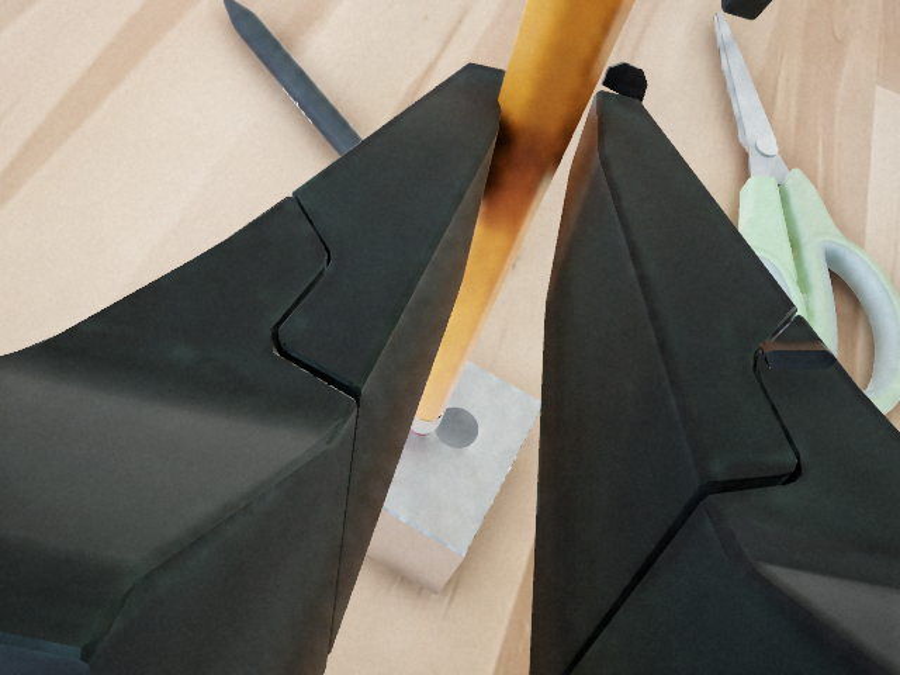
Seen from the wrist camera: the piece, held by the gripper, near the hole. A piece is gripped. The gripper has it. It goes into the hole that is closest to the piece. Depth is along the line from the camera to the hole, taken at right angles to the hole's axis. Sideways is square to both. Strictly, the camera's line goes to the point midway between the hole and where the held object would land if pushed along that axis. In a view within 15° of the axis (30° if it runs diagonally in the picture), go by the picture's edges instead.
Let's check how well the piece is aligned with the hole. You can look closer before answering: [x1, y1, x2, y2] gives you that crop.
[320, 270, 540, 490]
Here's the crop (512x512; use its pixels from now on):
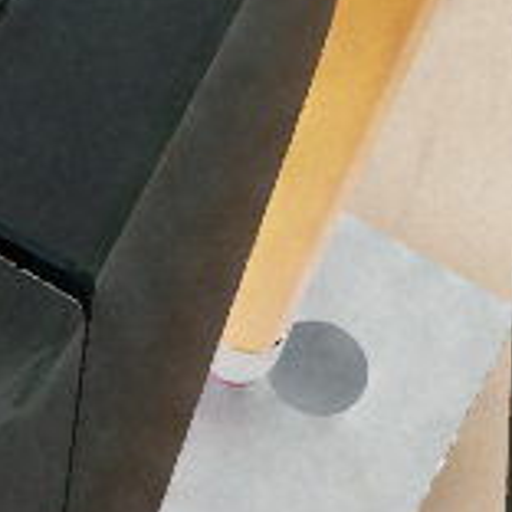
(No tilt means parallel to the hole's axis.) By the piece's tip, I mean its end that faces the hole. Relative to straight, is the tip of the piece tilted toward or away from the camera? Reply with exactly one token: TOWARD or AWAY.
AWAY
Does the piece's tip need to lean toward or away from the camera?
It needs to lean toward the camera.
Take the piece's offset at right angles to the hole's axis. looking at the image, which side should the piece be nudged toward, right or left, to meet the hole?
right
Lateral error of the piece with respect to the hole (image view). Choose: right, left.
Left
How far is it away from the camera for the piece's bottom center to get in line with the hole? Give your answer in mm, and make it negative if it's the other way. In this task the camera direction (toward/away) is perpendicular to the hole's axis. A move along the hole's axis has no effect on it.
+4.6
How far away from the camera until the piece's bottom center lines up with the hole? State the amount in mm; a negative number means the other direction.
+4.6
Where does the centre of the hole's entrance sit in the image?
(317,367)
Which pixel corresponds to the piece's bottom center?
(235,356)
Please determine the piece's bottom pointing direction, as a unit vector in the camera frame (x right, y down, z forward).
[-0.11, 0.31, 0.94]
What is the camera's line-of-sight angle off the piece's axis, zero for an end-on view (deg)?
13 deg
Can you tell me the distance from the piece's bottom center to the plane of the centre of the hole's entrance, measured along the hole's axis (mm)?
3.3 mm
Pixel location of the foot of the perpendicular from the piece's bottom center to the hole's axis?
(324,353)
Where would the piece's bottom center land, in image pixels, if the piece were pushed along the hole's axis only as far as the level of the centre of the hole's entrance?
(229,370)
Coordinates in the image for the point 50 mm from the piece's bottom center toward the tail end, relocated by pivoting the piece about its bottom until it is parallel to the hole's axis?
(346,81)
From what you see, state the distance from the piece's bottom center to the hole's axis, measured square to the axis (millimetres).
9.3 mm
